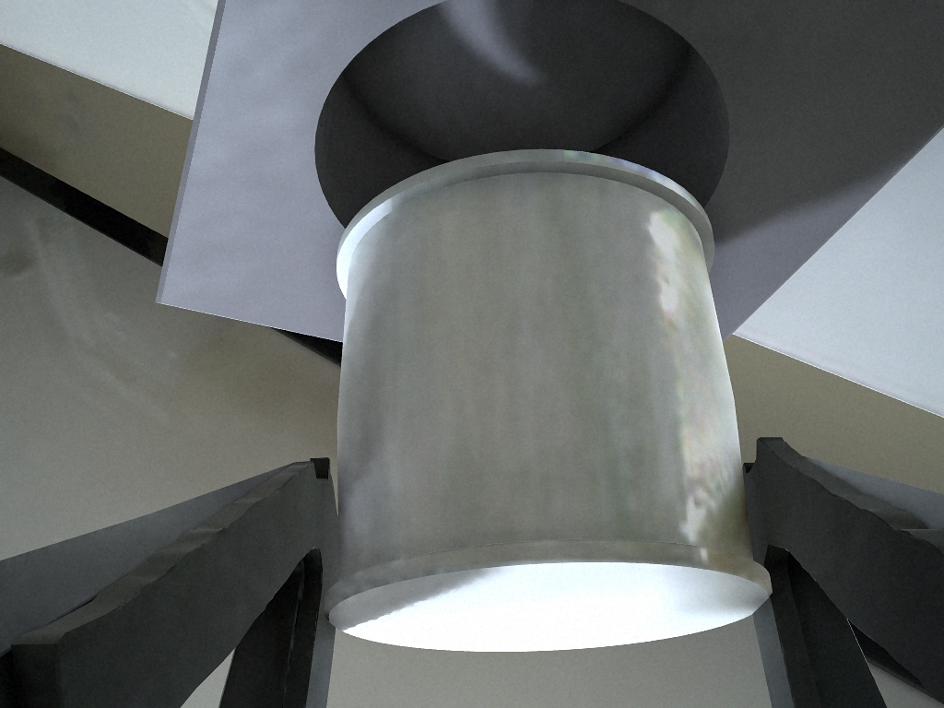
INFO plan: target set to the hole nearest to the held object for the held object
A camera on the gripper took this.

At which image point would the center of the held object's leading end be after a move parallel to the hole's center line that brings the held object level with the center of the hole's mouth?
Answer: (520, 212)
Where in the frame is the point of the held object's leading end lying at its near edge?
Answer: (516, 147)
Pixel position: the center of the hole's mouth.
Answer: (521, 167)
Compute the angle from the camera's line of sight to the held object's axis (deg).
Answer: 59 deg
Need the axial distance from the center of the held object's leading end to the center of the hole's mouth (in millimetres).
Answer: 9 mm
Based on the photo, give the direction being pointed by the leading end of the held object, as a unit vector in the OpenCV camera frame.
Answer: [-0.03, -0.90, 0.44]
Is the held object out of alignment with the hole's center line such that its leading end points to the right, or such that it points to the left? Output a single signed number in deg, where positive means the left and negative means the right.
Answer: 0
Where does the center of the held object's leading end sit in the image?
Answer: (523, 263)
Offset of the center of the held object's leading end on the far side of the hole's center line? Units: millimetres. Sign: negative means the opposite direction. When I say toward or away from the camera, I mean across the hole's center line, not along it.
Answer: 8
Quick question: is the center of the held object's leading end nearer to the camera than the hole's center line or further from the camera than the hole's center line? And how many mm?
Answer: further, 8 mm
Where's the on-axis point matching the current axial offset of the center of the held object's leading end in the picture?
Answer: (524, 219)
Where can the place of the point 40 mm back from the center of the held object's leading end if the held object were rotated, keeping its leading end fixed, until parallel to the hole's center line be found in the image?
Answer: (539, 546)
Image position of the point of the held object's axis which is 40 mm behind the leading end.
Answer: (542, 566)
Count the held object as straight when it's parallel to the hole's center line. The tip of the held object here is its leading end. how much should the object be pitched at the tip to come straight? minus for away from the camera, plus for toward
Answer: -9°
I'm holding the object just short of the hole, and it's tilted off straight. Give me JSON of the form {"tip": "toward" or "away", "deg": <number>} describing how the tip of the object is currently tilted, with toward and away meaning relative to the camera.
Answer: {"tip": "toward", "deg": 9}
